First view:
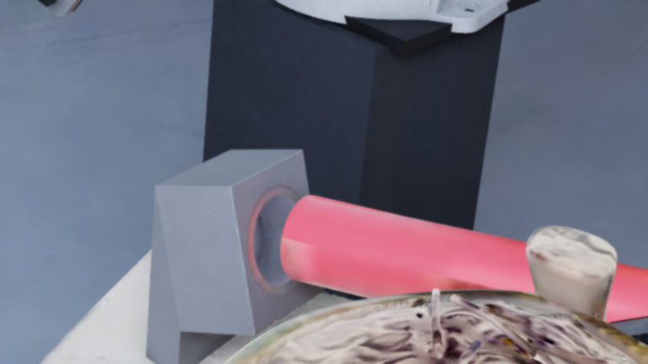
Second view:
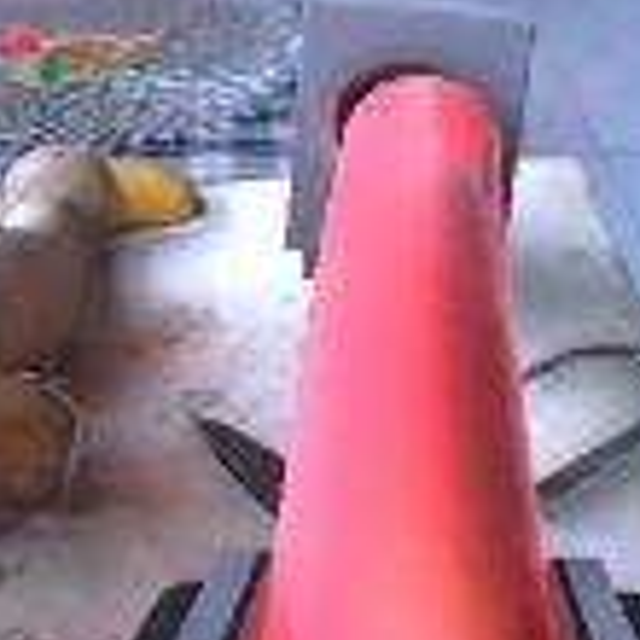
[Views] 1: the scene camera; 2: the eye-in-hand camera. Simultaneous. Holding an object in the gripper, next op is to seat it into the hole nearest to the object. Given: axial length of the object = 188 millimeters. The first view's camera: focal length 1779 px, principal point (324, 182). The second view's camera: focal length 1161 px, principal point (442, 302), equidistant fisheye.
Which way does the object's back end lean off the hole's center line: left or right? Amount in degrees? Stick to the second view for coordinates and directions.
0°
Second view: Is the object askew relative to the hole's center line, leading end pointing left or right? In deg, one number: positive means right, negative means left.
0
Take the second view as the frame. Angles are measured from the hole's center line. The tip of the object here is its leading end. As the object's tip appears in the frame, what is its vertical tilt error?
Tip tilted up
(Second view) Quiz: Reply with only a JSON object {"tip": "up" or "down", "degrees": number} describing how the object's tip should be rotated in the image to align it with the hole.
{"tip": "down", "degrees": 11}
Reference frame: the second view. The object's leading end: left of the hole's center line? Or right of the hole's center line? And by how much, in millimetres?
4 mm right
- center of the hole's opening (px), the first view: (279, 240)
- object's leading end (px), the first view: (301, 237)
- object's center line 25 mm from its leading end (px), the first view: (353, 249)
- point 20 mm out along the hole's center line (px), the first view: (319, 241)
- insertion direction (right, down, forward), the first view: [-0.84, -0.01, 0.54]
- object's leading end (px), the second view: (421, 145)
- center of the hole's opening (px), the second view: (406, 138)
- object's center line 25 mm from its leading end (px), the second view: (421, 190)
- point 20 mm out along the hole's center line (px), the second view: (404, 156)
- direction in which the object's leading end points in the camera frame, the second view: [-0.01, -0.51, 0.86]
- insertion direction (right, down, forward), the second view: [-0.01, -0.34, 0.94]
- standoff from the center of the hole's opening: 9 mm
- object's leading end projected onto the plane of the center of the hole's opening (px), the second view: (421, 138)
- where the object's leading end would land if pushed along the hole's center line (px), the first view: (284, 236)
